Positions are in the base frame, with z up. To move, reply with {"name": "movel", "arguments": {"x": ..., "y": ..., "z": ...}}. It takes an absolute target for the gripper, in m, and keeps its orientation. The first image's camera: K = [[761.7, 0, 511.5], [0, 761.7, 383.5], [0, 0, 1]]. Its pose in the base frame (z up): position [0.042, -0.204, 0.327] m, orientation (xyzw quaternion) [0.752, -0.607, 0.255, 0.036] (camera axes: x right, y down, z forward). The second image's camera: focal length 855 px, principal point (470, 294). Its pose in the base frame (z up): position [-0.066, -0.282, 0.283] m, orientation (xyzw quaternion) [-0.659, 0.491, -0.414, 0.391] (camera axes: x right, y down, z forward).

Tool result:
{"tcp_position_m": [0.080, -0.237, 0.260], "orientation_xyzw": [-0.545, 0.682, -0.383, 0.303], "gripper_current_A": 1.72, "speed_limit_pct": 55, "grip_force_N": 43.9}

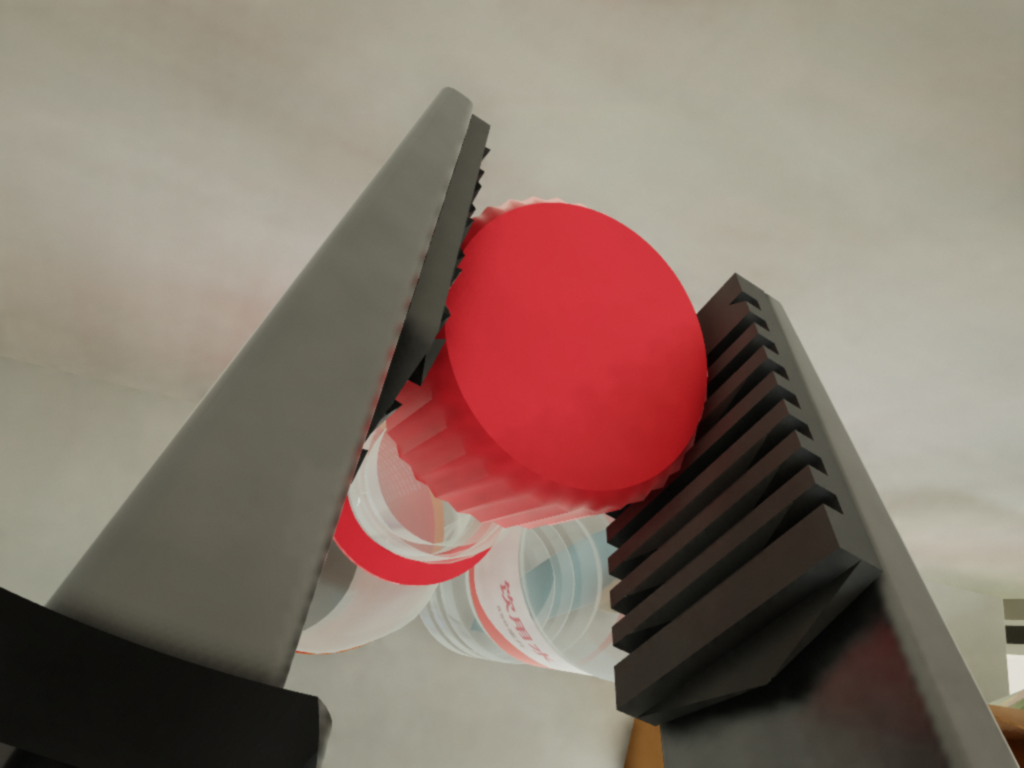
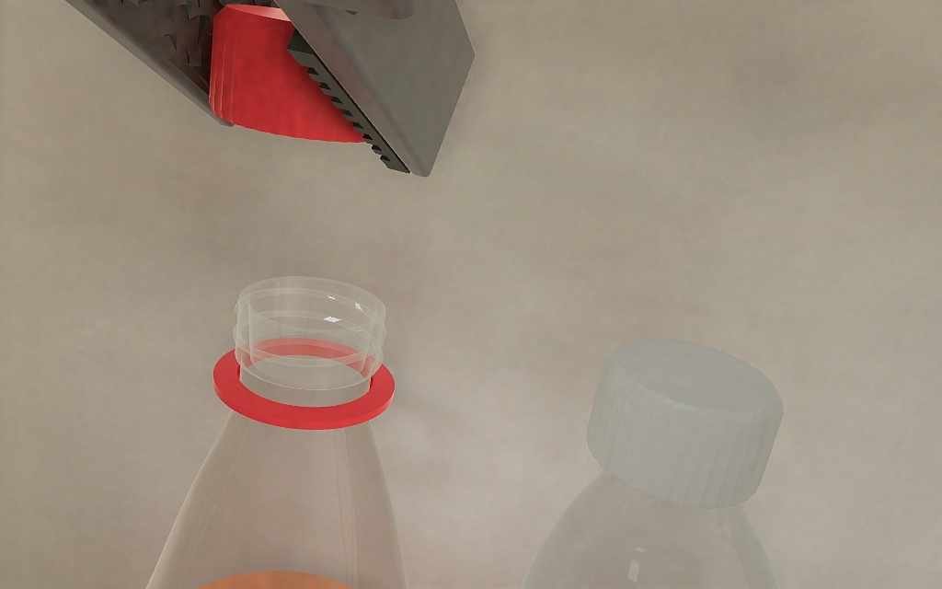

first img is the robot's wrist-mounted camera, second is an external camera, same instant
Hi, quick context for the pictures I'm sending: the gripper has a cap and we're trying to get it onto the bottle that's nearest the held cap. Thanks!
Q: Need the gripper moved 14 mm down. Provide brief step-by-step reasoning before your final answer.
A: Now at [0.080, -0.237, 0.260]
Move by [0.000, 0.000, -0.014]
x: 0.080 + 0.000 = 0.080
y: -0.237 + 0.000 = -0.237
z: 0.260 - 0.014 = 0.246
Answer: {"name": "movel", "arguments": {"x": 0.080, "y": -0.237, "z": 0.246}}
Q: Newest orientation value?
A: [-0.545, 0.682, -0.383, 0.303]
